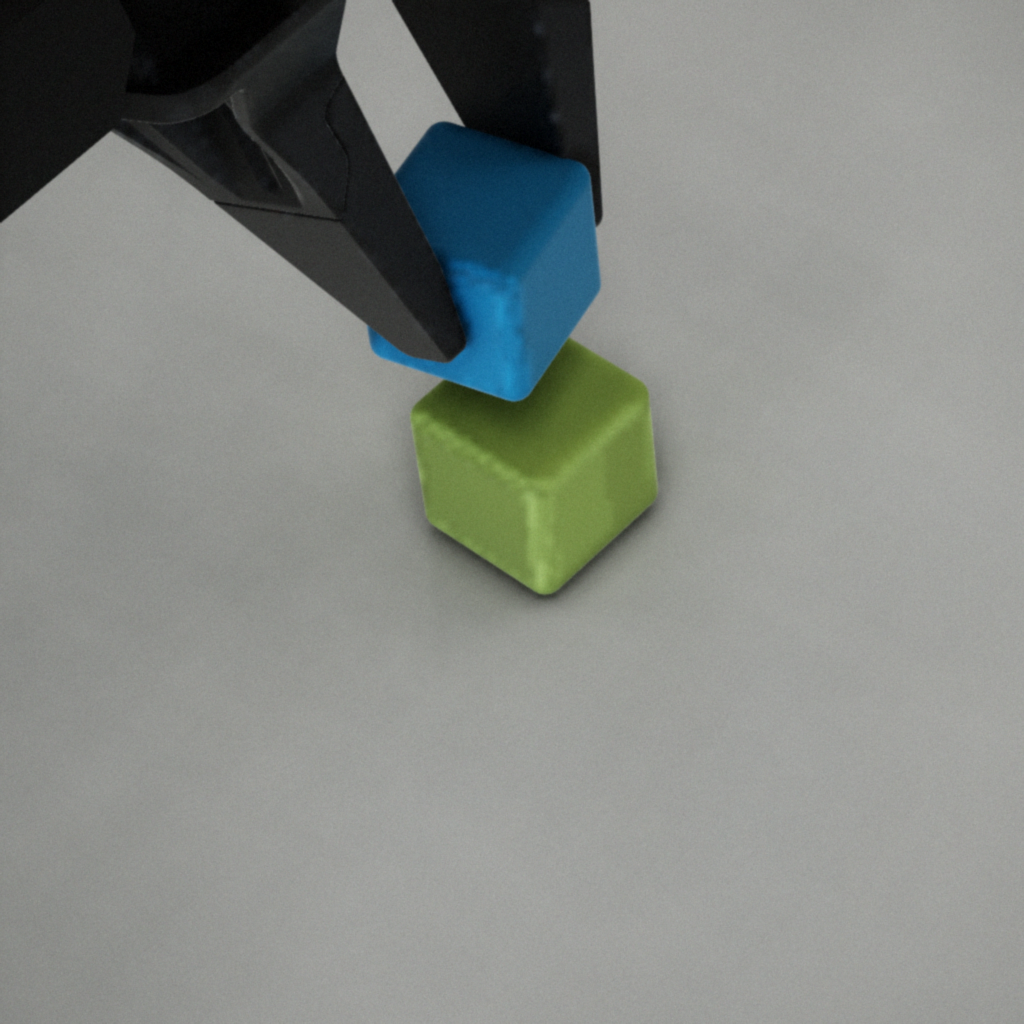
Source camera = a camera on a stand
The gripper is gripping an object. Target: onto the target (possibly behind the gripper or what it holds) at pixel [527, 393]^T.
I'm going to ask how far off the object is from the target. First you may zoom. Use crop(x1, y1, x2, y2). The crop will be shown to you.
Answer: crop(290, 100, 770, 580)
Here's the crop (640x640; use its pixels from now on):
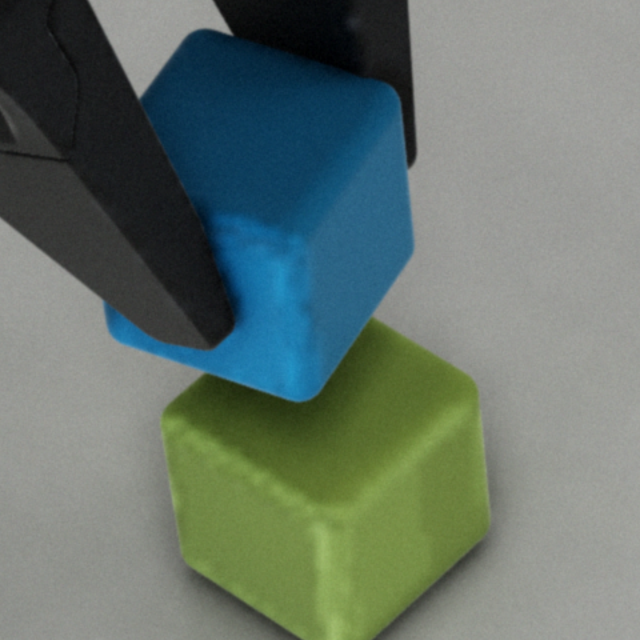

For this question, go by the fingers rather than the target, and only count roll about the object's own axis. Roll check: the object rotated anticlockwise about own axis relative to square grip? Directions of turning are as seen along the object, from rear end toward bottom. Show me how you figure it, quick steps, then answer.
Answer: Across its bottom, its midline runs from [161, 267] to [366, 334]
Square in the fingers, that would run from [175, 251] to [353, 349]
So it's rolled about 12° anticlockwise
Answer: Yes

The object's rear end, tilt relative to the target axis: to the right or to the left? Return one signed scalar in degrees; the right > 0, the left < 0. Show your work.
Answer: Bottom at [263, 300]
20 mm back along its center line: [245, 169]
If it were straight, that would be at [245, 170]
The difference has a component of 0.5 px to the right
At about 9.52 px/mm, that's 0.5 / 9.52 = 0.1 mm
Its rear end leans asin(0.1 / 20) = 0° that way
Answer: 0

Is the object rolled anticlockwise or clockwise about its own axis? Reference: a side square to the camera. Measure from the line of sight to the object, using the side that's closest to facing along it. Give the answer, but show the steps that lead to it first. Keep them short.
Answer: Across its bottom, its midline runs from [161, 267] to [366, 334]
Square to the camera, that would run from [147, 315] to [379, 284]
So it's rolled about 34° clockwise
Answer: Clockwise

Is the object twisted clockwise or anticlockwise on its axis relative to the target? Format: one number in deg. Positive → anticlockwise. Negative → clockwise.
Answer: 14

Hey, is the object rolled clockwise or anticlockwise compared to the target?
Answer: Anticlockwise

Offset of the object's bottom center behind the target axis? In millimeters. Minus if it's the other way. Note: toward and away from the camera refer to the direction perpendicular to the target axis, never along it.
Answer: 4.6

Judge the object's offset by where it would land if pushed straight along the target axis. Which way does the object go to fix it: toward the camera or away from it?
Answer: Toward the camera, 4.6 mm.
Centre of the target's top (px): [316, 391]
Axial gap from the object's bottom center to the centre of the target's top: 10.6 mm
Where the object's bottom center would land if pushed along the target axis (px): [272, 366]
